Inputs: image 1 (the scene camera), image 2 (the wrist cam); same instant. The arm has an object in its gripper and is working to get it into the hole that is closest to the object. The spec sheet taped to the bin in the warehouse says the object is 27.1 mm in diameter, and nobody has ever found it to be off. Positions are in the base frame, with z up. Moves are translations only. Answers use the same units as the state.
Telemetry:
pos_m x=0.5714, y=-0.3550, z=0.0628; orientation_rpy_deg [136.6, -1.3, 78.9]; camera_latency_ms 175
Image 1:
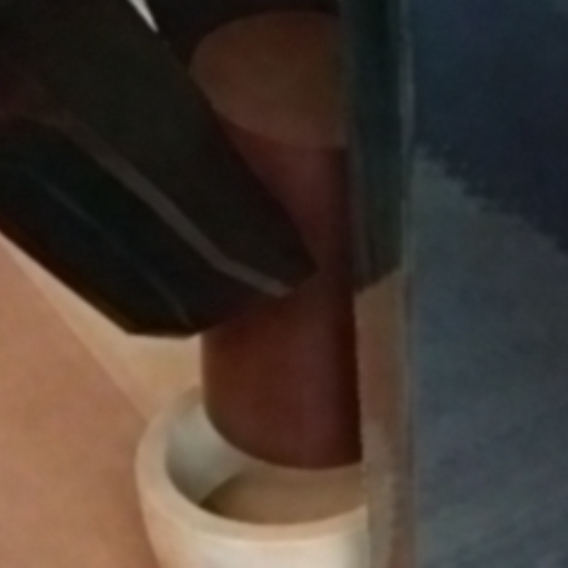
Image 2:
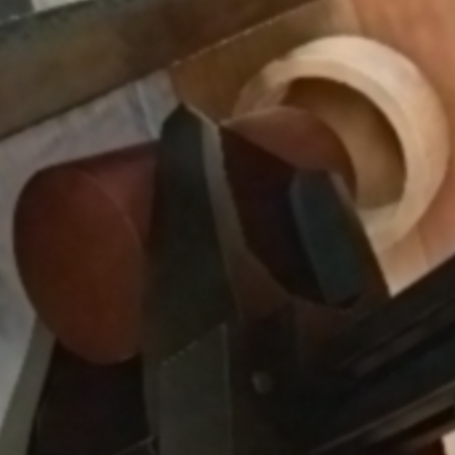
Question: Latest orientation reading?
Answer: [136.6, -1.3, 78.9]
